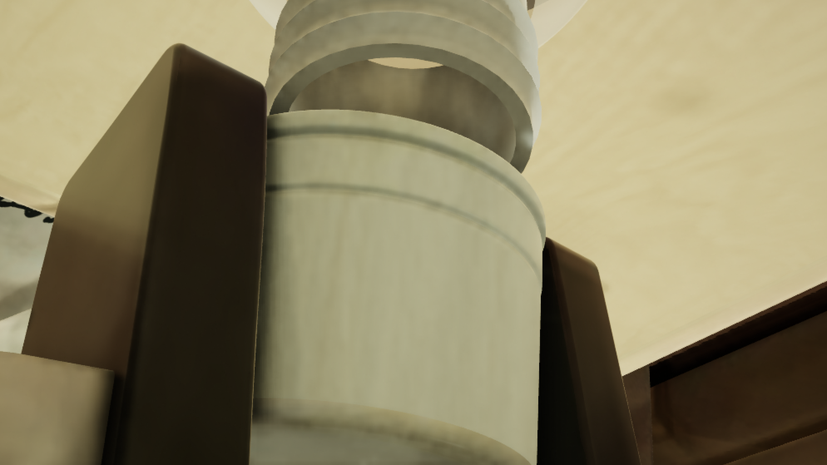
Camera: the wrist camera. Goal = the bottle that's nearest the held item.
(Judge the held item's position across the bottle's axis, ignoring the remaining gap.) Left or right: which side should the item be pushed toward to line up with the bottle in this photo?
right
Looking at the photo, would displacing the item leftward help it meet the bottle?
No
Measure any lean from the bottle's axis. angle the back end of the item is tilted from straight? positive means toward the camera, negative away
-6°
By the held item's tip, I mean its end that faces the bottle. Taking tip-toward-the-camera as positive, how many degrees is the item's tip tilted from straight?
6 degrees
